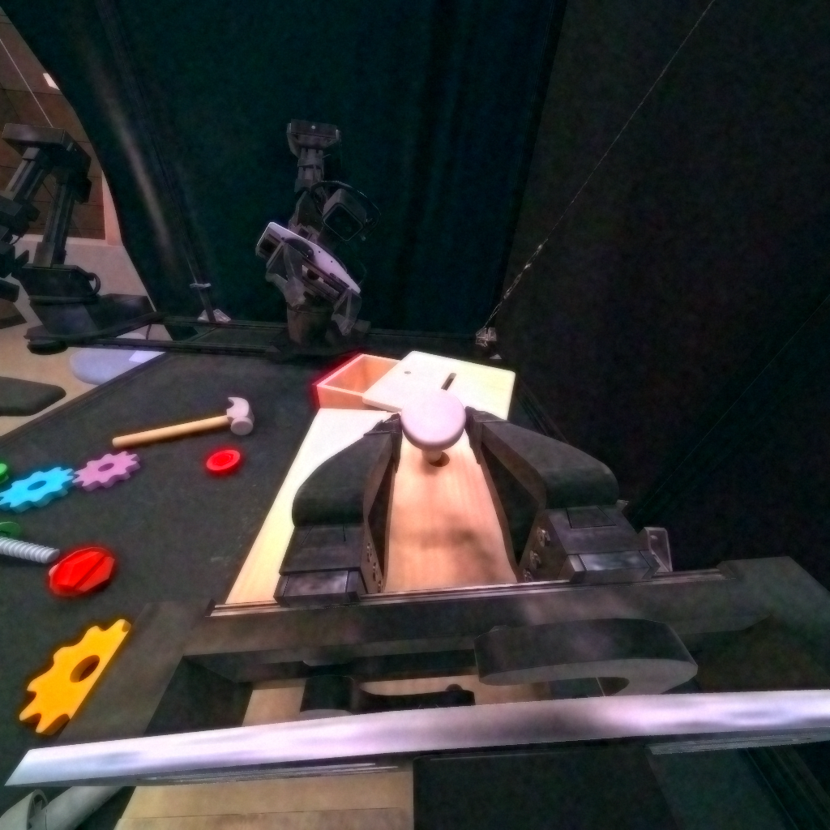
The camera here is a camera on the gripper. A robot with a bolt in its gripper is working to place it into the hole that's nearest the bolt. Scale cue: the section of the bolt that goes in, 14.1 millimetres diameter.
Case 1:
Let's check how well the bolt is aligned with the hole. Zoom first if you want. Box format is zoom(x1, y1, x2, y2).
zoom(370, 370, 480, 480)
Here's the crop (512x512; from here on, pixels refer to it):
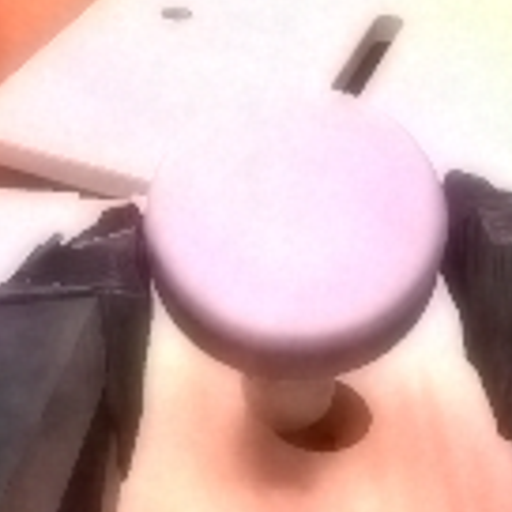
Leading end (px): [287, 386]
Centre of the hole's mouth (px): [317, 412]
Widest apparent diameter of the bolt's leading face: 93 px
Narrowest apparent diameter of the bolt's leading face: 87 px
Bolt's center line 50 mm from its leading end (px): [294, 228]
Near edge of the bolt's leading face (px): [281, 430]
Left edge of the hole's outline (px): [263, 403]
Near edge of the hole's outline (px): [312, 450]
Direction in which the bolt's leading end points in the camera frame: [0.04, 0.48, 0.88]
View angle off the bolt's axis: 21°
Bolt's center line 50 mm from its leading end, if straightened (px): [327, 92]
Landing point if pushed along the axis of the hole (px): [284, 409]
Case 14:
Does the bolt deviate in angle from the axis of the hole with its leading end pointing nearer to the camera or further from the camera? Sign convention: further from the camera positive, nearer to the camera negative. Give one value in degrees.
27
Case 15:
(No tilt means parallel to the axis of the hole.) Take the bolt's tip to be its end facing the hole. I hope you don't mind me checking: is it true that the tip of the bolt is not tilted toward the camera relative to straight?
Yes
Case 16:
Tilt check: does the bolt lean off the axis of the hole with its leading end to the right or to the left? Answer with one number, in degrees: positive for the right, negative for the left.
1
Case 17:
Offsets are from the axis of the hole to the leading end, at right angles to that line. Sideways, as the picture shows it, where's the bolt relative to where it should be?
Too far left
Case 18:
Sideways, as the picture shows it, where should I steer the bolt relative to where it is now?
Further right
